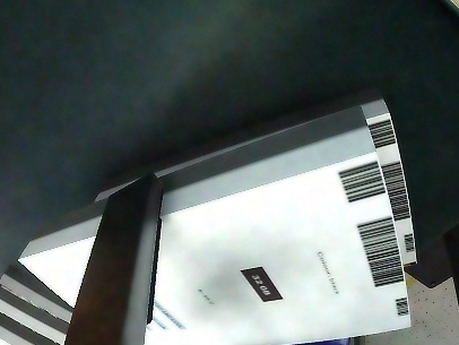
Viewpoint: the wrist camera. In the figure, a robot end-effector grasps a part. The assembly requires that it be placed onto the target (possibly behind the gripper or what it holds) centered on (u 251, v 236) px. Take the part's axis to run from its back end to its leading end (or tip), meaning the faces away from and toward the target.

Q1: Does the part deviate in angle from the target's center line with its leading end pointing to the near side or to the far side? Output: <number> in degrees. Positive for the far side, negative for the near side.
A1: 0

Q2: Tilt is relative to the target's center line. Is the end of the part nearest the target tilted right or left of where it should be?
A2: left

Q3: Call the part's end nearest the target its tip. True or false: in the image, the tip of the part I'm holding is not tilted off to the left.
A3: False

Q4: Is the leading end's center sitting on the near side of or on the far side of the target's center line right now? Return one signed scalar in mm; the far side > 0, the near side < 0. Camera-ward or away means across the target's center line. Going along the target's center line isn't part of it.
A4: -7.8

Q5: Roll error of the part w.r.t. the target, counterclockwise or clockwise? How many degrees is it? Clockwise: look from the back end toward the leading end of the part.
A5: Counterclockwise, 1 degree

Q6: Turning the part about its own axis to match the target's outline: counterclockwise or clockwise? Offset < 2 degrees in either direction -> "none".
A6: none

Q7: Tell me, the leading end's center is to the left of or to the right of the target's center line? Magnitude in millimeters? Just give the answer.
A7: Left, 15.9 mm

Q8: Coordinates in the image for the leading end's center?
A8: (211, 253)

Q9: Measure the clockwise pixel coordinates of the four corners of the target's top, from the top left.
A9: (88, 207), (390, 112), (417, 264), (173, 299)

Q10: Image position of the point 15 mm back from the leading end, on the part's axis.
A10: (203, 281)

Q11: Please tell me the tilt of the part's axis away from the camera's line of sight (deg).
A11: 52 degrees

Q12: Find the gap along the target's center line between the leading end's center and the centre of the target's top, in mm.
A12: 21.9 mm

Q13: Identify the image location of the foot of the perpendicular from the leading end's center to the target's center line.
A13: (243, 272)

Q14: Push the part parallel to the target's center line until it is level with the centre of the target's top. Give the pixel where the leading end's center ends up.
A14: (221, 218)
